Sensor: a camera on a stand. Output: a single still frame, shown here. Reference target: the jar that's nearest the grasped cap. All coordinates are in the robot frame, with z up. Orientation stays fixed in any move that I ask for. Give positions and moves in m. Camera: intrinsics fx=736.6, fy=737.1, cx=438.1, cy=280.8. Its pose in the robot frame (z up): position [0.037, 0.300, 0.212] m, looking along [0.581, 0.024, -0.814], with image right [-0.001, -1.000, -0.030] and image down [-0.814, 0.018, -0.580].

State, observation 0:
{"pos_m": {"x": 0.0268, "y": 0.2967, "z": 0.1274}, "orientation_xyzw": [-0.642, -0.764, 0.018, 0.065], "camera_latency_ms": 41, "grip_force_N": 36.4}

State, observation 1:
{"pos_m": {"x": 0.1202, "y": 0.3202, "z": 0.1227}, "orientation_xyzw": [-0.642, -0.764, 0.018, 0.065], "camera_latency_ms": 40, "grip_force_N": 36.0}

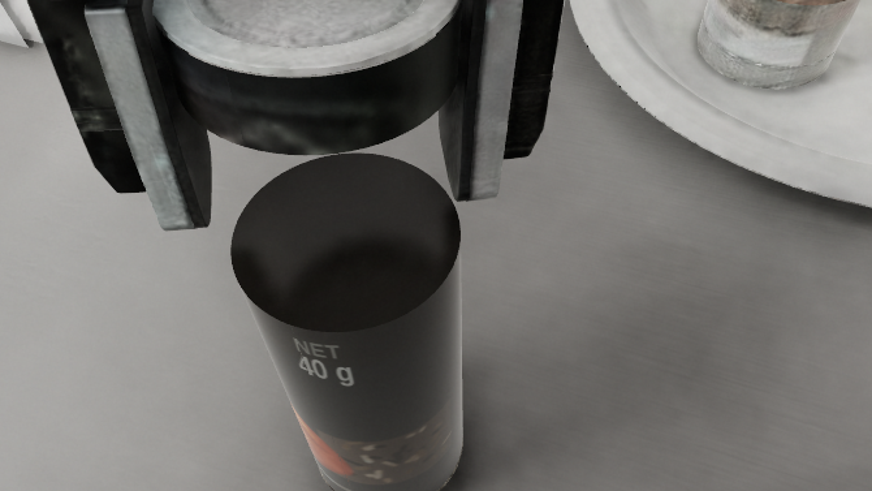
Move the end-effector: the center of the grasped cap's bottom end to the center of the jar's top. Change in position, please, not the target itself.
{"x": -0.0052, "y": 0.0002, "z": -0.0330}
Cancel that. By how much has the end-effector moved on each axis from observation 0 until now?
{"x": 0.0934, "y": 0.0235, "z": -0.0047}
